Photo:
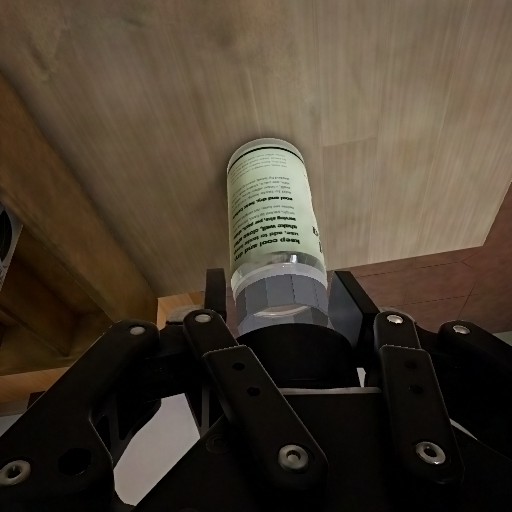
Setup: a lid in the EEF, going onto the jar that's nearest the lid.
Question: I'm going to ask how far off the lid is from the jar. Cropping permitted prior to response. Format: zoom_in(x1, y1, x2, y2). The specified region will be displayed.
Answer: zoom_in(130, 150, 410, 430)
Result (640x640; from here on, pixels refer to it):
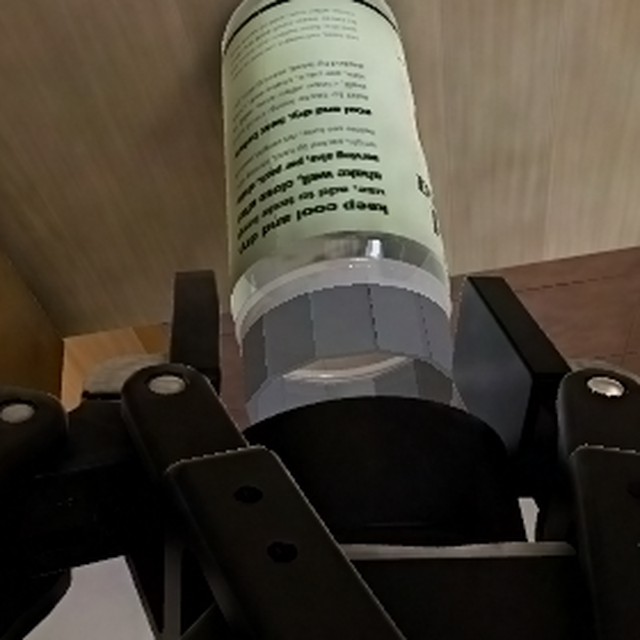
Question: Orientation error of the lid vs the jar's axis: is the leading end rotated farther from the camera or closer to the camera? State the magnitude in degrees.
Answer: 6 degrees farther
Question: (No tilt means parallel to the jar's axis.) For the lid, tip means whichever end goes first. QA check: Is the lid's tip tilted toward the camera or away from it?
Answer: The tip is tilted 6° away from the camera.
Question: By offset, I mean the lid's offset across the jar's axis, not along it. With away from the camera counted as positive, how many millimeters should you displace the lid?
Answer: 27.3 mm
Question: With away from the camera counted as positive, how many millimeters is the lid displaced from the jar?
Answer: -27.3 mm
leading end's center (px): (354, 480)
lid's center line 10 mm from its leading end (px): (361, 540)
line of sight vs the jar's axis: 63 degrees
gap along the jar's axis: 26.8 mm
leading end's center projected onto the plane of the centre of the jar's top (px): (335, 335)
